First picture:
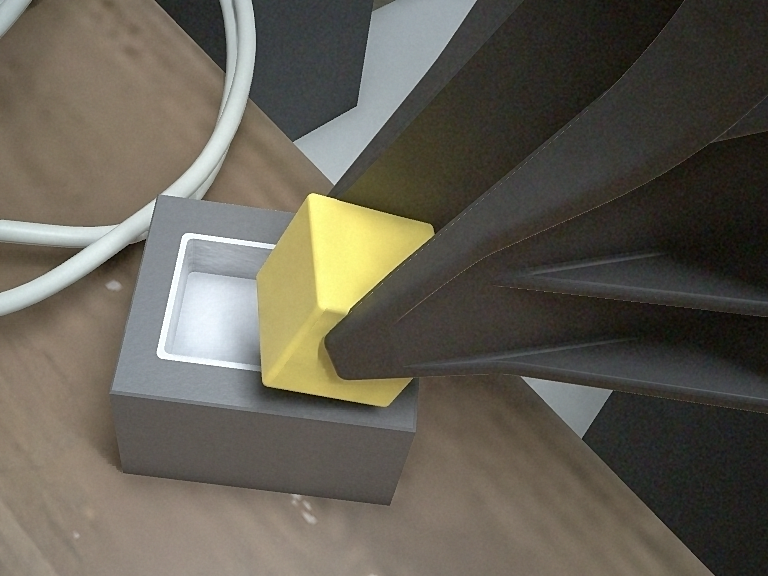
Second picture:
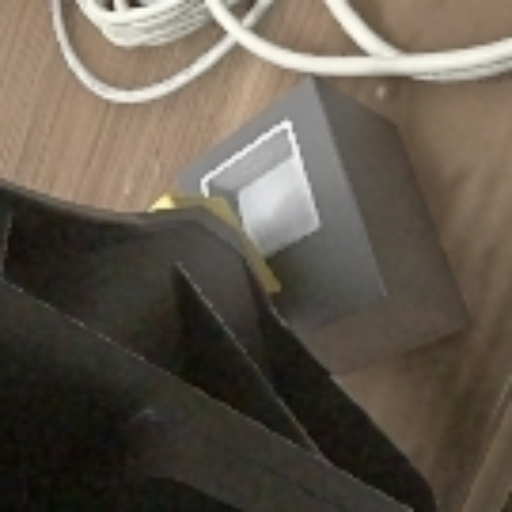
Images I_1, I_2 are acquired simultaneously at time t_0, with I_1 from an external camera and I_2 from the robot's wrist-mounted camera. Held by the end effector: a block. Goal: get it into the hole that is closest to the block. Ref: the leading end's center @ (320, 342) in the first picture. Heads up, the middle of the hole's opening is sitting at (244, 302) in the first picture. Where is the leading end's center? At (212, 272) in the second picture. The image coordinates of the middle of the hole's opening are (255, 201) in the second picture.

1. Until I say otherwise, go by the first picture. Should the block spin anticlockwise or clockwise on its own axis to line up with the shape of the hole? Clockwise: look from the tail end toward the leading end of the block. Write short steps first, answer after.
Across its leading end, its midline runs from (256, 329) to (379, 354)
Matched to the hole, that would run from (257, 320) to (380, 362)
So it's rolled about 9° anticlockwise
Answer: clockwise
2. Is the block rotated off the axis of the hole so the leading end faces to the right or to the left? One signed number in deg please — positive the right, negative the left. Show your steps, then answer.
Leading end at (320, 342)
20 mm back along its center line: (368, 278)
If it were straight, that would be at (329, 283)
The difference has a component of 39.6 px to the right
At about 5.85 px/mm, that's 39.6 / 5.85 = 6.8 mm
Its tail end leans asin(6.8 / 20) = 20° that way, so its leading end points to the left
Answer: -20
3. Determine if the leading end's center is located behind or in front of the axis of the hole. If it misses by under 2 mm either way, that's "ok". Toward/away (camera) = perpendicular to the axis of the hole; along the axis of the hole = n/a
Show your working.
The first picture: leading end at (320, 342), hole at (244, 302)
The second picture: leading end at (212, 272), hole at (255, 201)
Let g be the gap along the axis, d the offset away from the first picture's camera, and s the offset to the right in the first picture
s ≈ 14.8 mm
In the first picture it looks -6.7 mm out along the axis: 0.53 g + 0.85 d - 0.06 s = -6.7
In the second picture it looks 3.0 mm out along the axis: 0.69 g - 0.49 d - 0.53 s = 3.0
Solving: g = 7.5 mm, d = -11.5 mm
Answer: in front
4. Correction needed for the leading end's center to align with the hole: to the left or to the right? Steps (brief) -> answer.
Leading end at (320, 342), hole at (244, 302)
Gap along the axis ≈ 7.6 mm
Pushed straight in, it lands at (316, 361)
Its miss has a component of 77.4 px to the right
Scale that way ≈ 5.22 px/mm
Offset = 77.4 / 5.22 = 14.8 mm
Answer: left
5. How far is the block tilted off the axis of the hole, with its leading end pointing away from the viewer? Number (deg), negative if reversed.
-8
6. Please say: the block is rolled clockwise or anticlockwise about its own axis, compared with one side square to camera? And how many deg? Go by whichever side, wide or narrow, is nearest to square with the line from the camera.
34° anticlockwise
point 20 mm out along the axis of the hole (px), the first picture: (247, 243)
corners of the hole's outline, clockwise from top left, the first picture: (188, 237), (320, 255), (305, 371), (162, 353)
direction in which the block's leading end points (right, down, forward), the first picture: [-0.46, 0.58, 0.67]
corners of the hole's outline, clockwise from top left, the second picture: (205, 181), (285, 124), (315, 224), (225, 275)
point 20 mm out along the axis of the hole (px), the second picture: (195, 178)
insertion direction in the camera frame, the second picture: [0.74, 0.21, 0.64]
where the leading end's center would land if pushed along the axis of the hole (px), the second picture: (234, 278)
